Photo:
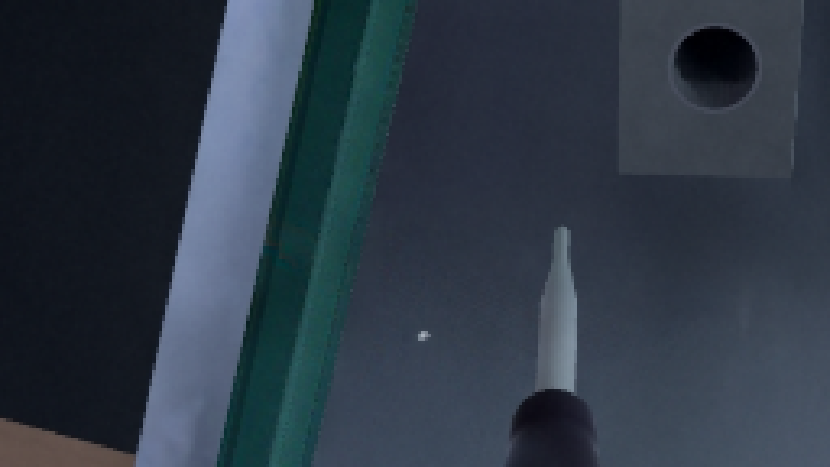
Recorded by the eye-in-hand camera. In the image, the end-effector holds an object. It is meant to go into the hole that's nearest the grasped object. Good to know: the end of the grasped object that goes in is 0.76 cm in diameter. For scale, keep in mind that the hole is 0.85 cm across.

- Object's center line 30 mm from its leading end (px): (555, 391)
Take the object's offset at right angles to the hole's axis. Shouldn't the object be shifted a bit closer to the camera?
Yes
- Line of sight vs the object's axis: 28°
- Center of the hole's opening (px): (714, 68)
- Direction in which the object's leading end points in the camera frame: [0.03, -0.62, 0.78]
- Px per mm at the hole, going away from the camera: 9.8
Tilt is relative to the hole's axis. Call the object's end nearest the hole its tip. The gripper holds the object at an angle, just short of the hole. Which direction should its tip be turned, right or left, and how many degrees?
Right, 5 degrees
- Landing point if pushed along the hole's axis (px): (573, 179)
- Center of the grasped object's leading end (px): (562, 227)
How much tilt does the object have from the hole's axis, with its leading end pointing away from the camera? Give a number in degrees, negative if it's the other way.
-1
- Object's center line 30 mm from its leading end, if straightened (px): (526, 383)
